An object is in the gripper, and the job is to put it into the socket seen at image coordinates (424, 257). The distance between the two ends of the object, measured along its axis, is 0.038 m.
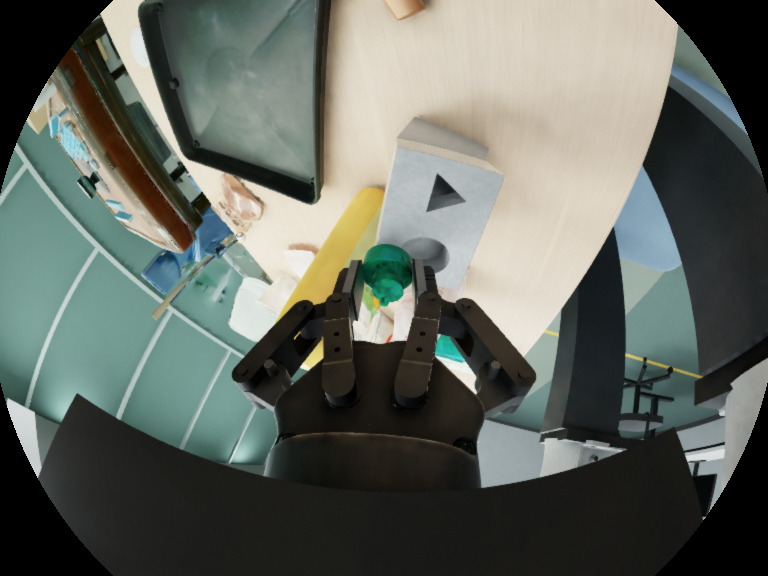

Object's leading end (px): (388, 262)
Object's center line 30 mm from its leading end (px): (387, 285)
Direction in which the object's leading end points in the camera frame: [0.02, -0.57, 0.82]
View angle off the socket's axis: 33°
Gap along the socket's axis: 9 mm
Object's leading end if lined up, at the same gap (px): (425, 263)
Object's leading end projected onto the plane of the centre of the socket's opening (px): (388, 255)
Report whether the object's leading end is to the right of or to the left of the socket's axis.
Left
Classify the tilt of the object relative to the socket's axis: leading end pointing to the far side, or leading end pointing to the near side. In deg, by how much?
Far side, 4°
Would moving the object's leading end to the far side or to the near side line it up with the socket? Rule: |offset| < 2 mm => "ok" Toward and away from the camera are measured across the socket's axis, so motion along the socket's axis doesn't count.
Far side
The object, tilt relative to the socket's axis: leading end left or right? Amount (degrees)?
Left, 1°
